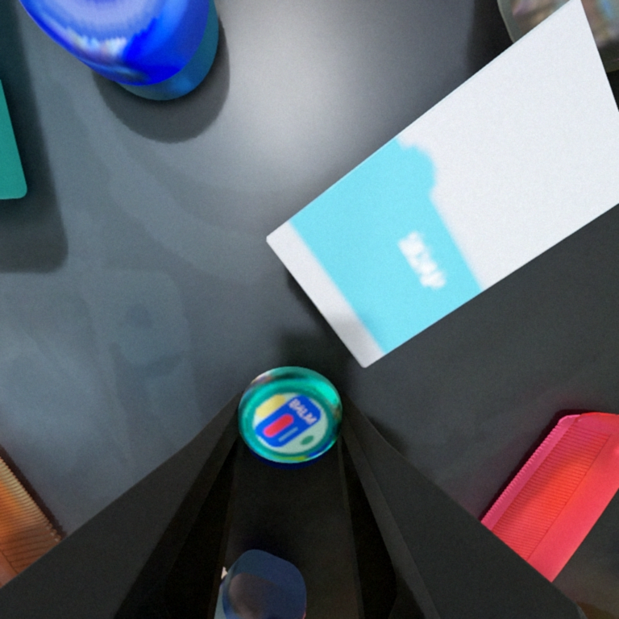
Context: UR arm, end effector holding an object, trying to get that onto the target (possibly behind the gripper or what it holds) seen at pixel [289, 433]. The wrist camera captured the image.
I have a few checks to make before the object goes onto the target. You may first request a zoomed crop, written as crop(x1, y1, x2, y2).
crop(190, 270, 410, 490)
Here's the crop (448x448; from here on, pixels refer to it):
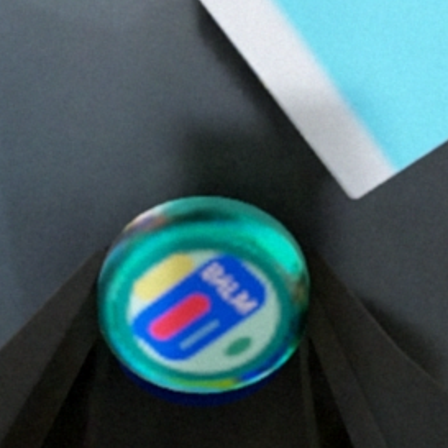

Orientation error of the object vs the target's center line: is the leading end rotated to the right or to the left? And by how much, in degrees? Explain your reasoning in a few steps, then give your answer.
Leading end at [205, 287]
10 mm back along its center line: [203, 329]
If it were straight, that would be at [203, 327]
The difference has a component of 0.8 px to the right
At about 6.28 px/mm, that's 0.8 / 6.28 = 0.1 mm
Its tail end leans asin(0.1 / 10) = 1° that way, so its leading end points to the left
Answer: left, 1 deg

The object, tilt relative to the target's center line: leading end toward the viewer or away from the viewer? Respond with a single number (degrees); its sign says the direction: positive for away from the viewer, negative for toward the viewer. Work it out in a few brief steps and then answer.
If it were straight, the object would be seen about 36° from end-on
It's seen about 39° from end-on
Its tail end leans 39 - 36 = 3° away from the viewer, so its leading end points toward the viewer
Answer: -3

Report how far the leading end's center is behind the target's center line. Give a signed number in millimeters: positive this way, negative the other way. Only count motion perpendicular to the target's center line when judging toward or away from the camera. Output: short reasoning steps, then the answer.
Leading end at [205, 287], target at [202, 332]
Gap along the axis ≈ 3.6 mm
Pushed straight on, it lands at [205, 275]
Its miss has a component of 57.8 px toward the viewer
Scale that way ≈ 4.58 px/mm
Offset = 57.8 / 4.58 = 12.6 mm
Answer: -12.6

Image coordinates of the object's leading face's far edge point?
[200, 368]

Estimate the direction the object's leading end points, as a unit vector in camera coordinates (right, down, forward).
[-0.04, -0.33, 0.94]

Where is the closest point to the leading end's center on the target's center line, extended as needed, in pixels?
[201, 346]
